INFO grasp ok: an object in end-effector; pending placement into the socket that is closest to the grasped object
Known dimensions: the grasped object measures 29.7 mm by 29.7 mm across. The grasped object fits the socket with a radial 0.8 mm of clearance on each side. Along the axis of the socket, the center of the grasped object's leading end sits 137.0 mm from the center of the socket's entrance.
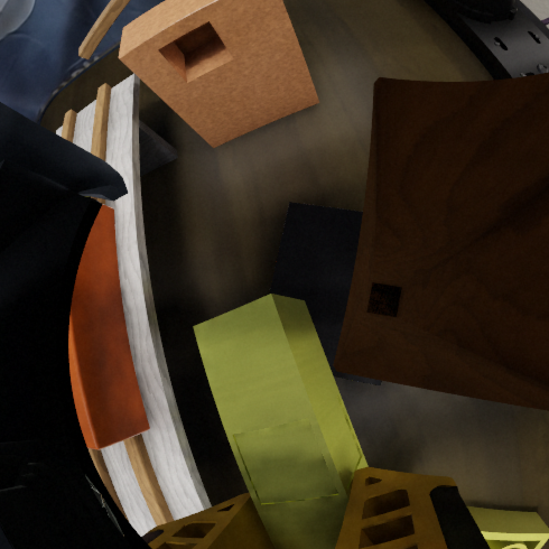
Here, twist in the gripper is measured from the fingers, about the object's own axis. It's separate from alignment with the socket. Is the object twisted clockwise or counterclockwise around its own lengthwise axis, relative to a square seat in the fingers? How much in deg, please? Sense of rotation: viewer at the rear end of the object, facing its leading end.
counterclockwise, 6.4°
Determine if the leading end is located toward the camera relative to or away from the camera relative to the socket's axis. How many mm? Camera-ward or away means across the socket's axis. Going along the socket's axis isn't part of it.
away, 0.2 mm
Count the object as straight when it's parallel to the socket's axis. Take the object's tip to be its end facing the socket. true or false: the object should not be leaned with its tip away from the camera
true
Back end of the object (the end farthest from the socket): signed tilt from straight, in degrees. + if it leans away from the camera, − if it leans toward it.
-6.6°
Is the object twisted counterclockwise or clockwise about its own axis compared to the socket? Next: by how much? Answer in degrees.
counterclockwise, 4.4°
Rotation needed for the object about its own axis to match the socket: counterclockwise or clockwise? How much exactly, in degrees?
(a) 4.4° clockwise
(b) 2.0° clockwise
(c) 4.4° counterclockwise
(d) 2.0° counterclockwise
a
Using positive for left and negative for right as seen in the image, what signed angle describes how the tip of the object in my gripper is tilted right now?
3.0°
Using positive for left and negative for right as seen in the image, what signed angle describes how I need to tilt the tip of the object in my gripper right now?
-3.0°
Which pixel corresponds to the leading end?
[252, 313]
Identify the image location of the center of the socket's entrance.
[197, 54]
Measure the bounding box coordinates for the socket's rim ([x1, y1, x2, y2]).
[157, 21, 233, 83]
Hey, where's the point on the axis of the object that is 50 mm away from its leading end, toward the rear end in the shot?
[300, 449]
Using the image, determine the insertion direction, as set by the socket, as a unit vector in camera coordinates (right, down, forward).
[-0.27, -0.91, 0.33]
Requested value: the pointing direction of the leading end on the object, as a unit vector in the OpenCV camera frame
[-0.33, -0.84, 0.42]
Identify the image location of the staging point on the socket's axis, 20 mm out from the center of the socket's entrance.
[200, 76]
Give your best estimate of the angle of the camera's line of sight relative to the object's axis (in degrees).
78.7°
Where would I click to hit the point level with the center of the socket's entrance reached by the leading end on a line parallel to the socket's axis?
[197, 54]
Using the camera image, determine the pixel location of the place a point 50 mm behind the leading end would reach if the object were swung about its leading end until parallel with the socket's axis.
[291, 447]
